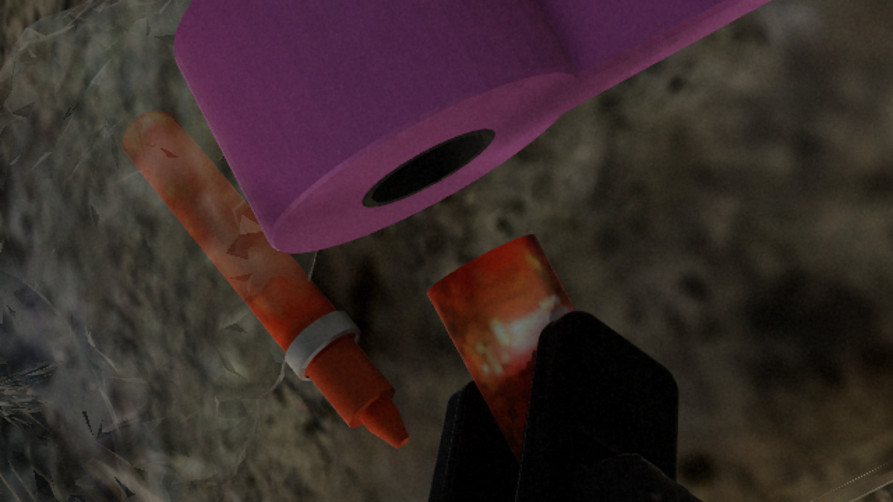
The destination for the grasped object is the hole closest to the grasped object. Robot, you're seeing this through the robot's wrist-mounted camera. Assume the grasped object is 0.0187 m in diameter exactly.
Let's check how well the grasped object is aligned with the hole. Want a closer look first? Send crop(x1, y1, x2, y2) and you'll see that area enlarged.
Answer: crop(200, 40, 600, 440)
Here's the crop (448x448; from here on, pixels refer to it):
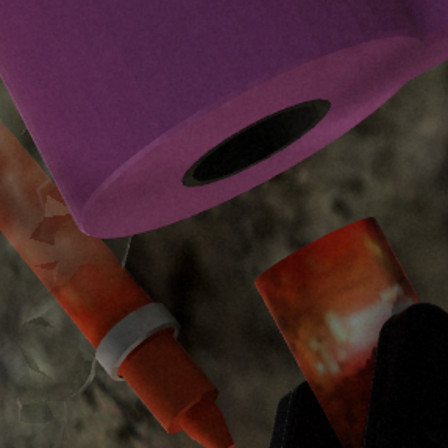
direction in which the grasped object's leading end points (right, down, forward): [-0.47, -0.87, 0.15]
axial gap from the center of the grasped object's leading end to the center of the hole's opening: 16.4 mm
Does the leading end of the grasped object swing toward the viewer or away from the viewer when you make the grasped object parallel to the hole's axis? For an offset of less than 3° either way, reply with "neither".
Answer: neither
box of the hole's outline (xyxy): [192, 105, 320, 181]
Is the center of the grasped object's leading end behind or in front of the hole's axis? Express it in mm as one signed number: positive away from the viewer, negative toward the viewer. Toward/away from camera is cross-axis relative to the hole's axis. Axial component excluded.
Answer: 2.5
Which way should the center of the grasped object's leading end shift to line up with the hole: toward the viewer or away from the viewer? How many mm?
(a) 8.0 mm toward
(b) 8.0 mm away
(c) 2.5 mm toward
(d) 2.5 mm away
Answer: c
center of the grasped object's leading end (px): (314, 250)
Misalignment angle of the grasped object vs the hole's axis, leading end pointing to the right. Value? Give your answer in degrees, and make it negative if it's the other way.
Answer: 0
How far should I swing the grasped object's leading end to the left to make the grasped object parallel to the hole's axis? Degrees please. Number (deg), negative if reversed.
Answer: 0
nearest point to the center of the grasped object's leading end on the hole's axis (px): (314, 248)
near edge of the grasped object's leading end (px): (310, 242)
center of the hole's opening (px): (256, 144)
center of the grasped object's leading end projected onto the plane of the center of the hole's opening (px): (258, 147)
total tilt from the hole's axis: 0°
